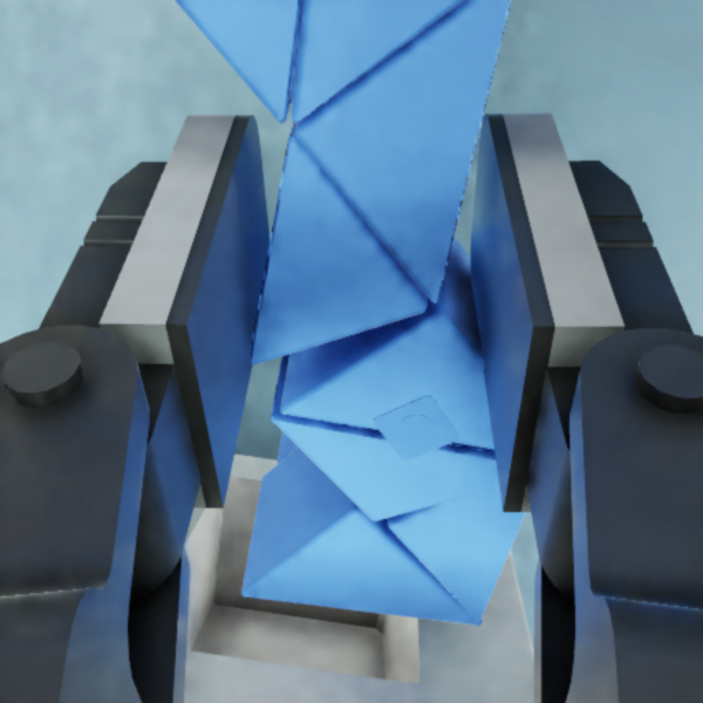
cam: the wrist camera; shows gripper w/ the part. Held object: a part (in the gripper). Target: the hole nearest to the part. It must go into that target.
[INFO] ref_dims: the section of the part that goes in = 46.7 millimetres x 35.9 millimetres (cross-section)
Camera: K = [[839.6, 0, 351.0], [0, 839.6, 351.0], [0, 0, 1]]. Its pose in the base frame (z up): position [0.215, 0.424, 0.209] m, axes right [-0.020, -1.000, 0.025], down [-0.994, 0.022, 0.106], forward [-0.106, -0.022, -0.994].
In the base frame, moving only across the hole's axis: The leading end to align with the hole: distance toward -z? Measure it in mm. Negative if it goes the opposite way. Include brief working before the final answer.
Move to the right ≈ -10.2 mm, along [-0.17, -0.98, 0.05]
Move further from the camera ≈ 4.5 mm, along [0.24, -0.09, -0.97]
z: -10.2 × 0.05 + 4.5 × -0.97 = -4.9 mm
Answer: 4.9

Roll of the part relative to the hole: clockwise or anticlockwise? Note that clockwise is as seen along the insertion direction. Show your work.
Across its leading end, its midline runs from (271, 484) to (473, 506)
Matched to the hole, that would run from (272, 482) to (473, 509)
So it's rolled about 2° anticlockwise
Answer: Anticlockwise

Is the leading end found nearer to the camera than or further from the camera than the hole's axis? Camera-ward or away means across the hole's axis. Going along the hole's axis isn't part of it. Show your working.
Leading end at (372, 495), hole at (300, 561)
Gap along the axis ≈ 17.5 mm
Pushed straight in, it lands at (357, 587)
Its miss has a component of 15.9 px nearer to the camera
Scale that way ≈ 3.52 px/mm
Offset = 15.9 / 3.52 = 4.5 mm
Answer: Nearer

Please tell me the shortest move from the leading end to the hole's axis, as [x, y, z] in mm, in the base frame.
[2.8, 9.6, -4.9]

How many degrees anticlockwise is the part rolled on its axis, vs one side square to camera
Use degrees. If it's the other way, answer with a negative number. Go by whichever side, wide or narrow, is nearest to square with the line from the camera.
6

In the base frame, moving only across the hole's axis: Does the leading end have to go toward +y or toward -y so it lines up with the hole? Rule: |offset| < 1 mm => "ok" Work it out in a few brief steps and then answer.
Move to the right ≈ -10.2 mm, along [-0.17, -0.98, 0.05]
Move further from the camera ≈ 4.5 mm, along [0.24, -0.09, -0.97]
y: -10.2 × -0.98 + 4.5 × -0.09 = 9.6 mm
Answer: +y

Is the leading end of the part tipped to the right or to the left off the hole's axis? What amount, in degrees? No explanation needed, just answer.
0°

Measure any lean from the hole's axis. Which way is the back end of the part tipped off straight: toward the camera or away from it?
The back end is tipped toward the camera.

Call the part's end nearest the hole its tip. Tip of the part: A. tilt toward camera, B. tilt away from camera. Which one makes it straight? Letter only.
A

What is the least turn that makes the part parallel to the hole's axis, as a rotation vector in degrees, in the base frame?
[3, 16, -1]

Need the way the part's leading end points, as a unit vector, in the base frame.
[-0.86, 0.11, -0.50]

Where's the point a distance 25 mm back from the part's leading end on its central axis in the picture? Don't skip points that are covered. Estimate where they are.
(394, 372)

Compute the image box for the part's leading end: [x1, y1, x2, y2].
[251, 393, 485, 631]

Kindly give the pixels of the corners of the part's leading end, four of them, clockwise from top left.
(287, 393), (463, 412), (485, 631), (251, 606)

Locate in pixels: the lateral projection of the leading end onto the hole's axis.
(312, 472)

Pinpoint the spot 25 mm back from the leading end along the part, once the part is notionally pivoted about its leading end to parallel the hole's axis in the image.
(397, 350)
